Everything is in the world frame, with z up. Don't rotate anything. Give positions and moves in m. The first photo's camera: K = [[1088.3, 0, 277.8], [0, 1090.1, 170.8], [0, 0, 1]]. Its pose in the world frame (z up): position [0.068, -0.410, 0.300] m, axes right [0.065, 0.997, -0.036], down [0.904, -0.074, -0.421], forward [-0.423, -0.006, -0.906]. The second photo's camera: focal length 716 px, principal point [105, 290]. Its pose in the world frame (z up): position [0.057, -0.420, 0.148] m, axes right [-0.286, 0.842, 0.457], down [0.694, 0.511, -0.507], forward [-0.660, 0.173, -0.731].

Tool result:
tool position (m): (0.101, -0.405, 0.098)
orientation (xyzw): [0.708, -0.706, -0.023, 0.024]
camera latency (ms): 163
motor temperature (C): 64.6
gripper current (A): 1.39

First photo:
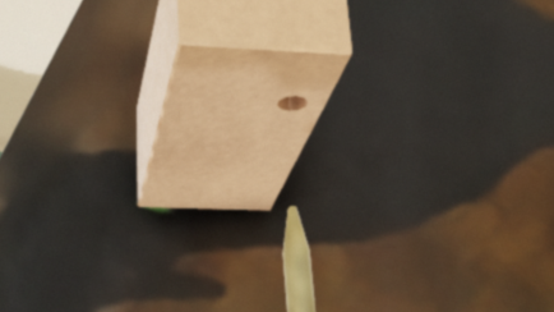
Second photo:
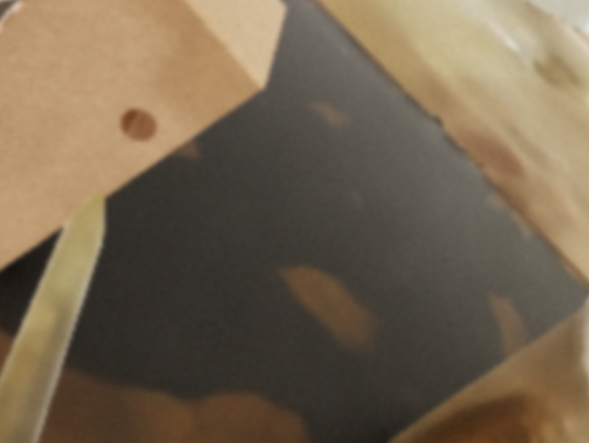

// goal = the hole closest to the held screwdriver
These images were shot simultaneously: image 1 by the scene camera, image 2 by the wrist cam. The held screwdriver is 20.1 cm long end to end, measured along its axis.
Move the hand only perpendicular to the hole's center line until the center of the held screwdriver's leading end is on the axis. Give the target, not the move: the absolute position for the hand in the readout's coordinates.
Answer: (0.101, -0.403, 0.092)
